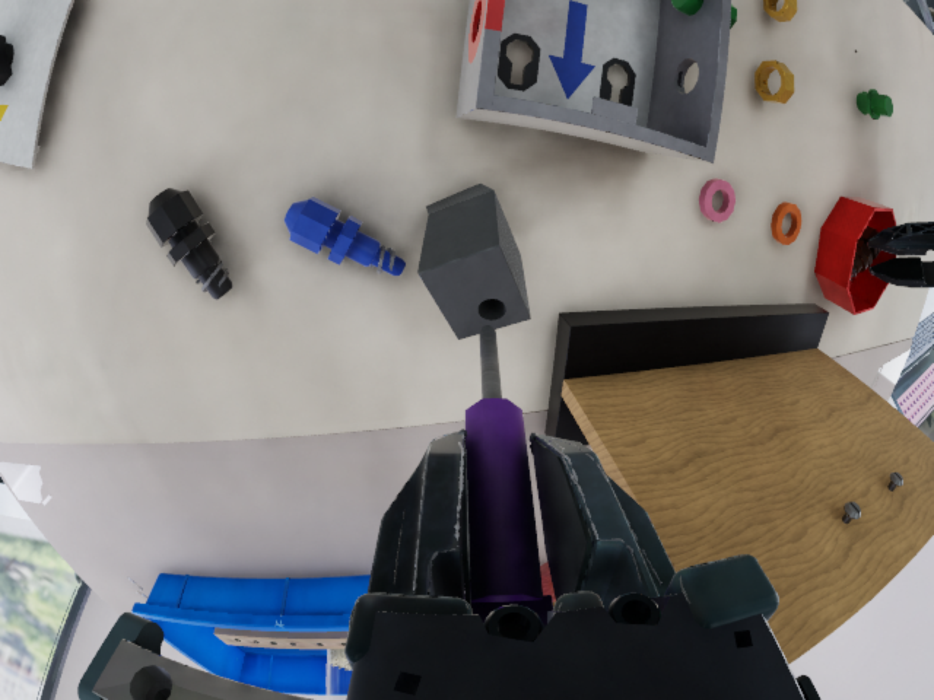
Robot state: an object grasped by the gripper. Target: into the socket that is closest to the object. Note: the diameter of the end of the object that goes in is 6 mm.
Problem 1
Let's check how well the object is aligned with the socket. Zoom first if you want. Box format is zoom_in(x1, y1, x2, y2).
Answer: zoom_in(420, 240, 570, 390)
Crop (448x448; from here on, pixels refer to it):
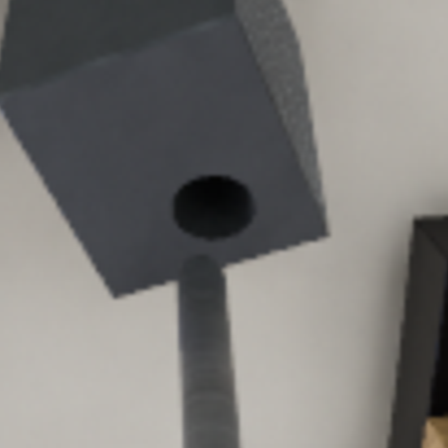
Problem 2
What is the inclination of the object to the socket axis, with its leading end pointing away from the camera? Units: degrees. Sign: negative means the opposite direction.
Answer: 6.5
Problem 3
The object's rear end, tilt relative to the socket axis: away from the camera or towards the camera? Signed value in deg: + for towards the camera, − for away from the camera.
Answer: 6.5
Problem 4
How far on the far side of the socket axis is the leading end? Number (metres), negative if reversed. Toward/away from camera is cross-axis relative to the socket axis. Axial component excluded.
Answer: 0.000
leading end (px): (199, 264)
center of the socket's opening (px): (213, 208)
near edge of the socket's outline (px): (212, 175)
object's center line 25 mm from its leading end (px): (209, 408)
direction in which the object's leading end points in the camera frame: [0.00, -0.64, 0.77]
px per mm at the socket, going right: 7.9
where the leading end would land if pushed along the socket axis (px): (198, 209)
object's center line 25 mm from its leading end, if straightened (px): (204, 426)
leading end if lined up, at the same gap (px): (216, 264)
